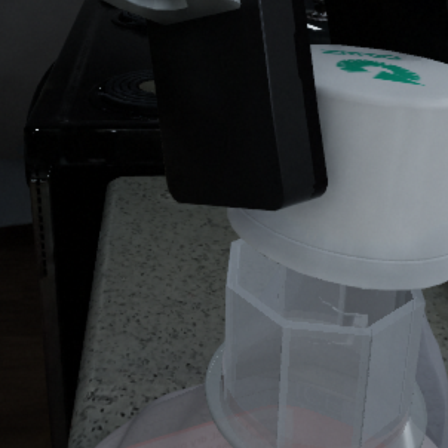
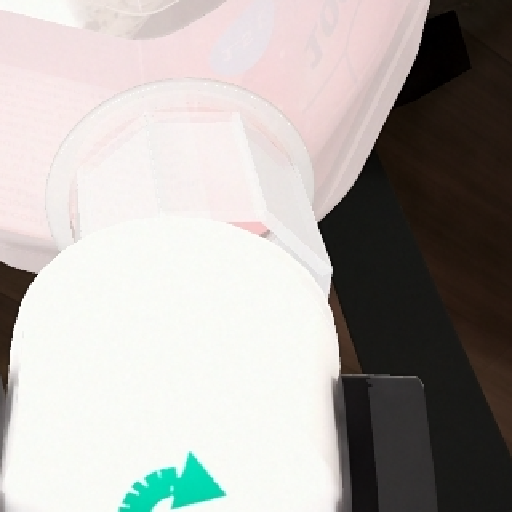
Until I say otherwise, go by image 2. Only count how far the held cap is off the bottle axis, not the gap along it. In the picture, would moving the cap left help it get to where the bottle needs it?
No

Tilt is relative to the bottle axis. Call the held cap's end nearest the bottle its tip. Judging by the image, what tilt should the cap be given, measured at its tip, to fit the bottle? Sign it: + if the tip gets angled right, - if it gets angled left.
-5.9°

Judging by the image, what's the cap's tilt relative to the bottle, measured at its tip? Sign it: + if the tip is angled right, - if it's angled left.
5.9°

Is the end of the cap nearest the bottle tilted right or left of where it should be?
right

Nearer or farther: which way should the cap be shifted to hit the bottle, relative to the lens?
Farther

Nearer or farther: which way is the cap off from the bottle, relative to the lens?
Nearer

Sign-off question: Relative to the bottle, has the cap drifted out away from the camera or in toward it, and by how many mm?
In toward the camera, 0.7 mm
